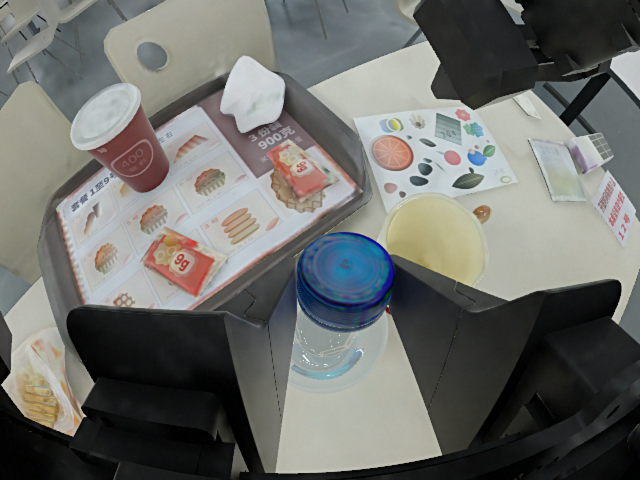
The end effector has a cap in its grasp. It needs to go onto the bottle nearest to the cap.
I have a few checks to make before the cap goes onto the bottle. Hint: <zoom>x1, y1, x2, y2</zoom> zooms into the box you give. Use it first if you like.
<zoom>260, 210, 440, 390</zoom>
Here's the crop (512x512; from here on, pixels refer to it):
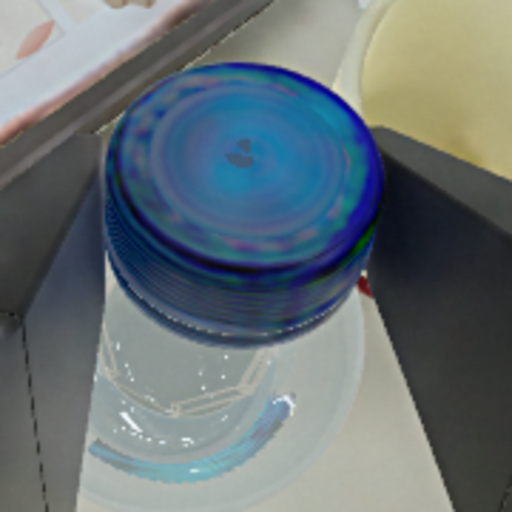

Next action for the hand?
Swing the cap's top 23° down in the image, pivoting on its lower end. Move the cap 5.5 mm left and 8.9 mm down in the image. Then slide it straight on.

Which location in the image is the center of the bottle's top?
[188, 312]

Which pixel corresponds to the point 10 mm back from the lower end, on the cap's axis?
[243, 186]

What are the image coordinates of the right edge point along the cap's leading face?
[362, 233]

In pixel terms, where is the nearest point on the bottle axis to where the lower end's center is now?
[191, 306]

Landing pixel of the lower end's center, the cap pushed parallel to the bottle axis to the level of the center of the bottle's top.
[228, 246]
